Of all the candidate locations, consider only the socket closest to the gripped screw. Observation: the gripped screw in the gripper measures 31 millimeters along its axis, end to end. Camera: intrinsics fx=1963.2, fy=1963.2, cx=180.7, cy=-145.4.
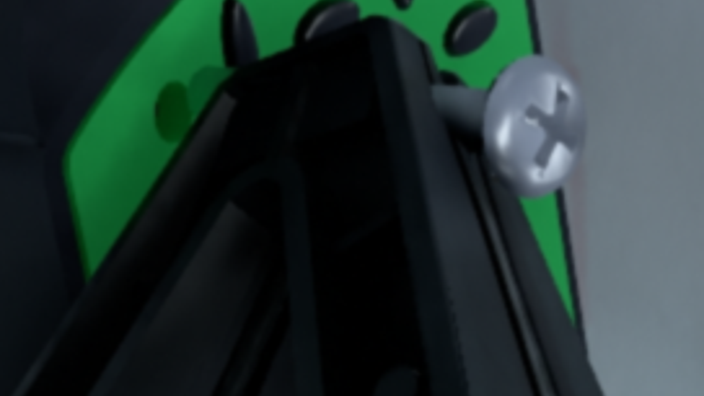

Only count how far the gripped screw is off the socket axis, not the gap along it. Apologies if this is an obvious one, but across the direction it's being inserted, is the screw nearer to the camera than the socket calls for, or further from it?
nearer

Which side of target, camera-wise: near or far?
Near.

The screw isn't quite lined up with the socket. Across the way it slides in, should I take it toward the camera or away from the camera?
away

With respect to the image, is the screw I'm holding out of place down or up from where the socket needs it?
up

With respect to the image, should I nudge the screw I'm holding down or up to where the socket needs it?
down

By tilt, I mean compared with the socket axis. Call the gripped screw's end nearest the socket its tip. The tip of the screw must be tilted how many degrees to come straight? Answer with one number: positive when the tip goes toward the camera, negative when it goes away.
+15°
